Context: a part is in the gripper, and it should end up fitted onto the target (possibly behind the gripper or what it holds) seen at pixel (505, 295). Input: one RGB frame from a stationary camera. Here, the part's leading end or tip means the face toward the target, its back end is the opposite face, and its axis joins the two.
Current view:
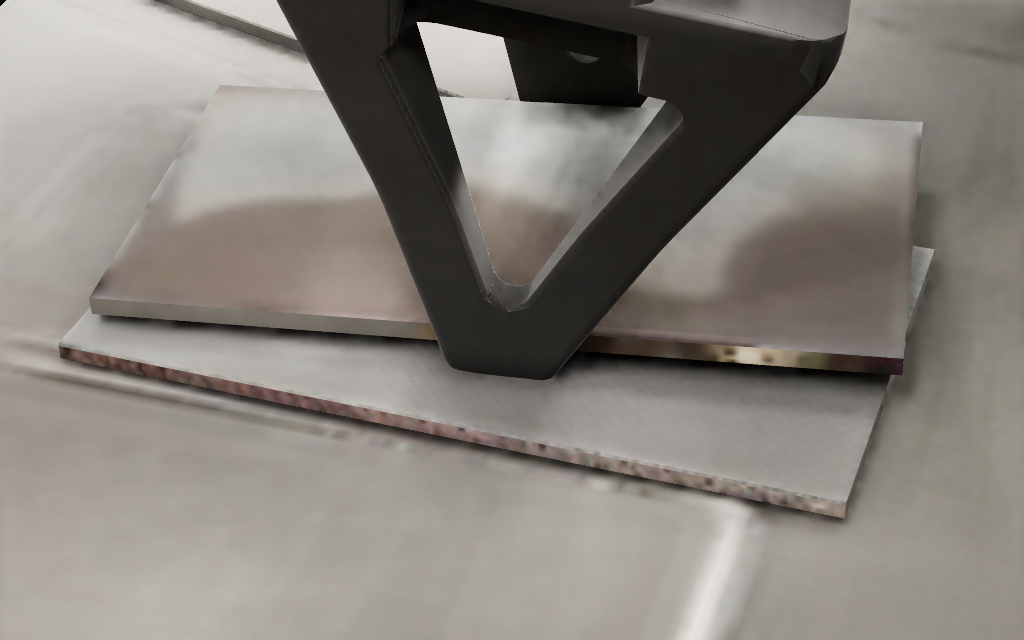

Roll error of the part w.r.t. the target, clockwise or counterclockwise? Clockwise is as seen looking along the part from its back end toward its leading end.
Counterclockwise
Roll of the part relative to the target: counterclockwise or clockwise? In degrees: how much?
Counterclockwise, 9°
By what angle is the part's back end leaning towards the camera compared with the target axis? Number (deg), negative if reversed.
0
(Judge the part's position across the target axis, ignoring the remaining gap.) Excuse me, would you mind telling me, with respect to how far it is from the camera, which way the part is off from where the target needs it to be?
Too far from the camera
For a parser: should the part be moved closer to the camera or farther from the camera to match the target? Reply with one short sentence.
It should be moved closer to the camera.
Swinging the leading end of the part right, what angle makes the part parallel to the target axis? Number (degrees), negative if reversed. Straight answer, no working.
-1
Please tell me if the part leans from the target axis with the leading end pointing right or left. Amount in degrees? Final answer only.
Right, 1°
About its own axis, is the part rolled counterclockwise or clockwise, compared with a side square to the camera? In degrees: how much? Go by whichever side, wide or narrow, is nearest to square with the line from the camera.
Clockwise, 12°
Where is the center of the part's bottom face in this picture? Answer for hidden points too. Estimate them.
(526, 221)
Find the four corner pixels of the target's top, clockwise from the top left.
(241, 132), (938, 247), (848, 506), (54, 345)
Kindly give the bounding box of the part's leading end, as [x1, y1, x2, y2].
[92, 97, 921, 375]
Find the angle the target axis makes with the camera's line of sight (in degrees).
55°
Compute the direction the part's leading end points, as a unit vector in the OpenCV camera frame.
[0.04, 0.81, 0.58]
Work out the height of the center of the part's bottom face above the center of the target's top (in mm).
2.5 mm
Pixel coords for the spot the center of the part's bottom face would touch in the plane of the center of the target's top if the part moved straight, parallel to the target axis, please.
(526, 235)
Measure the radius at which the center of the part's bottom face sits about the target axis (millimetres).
15.8 mm
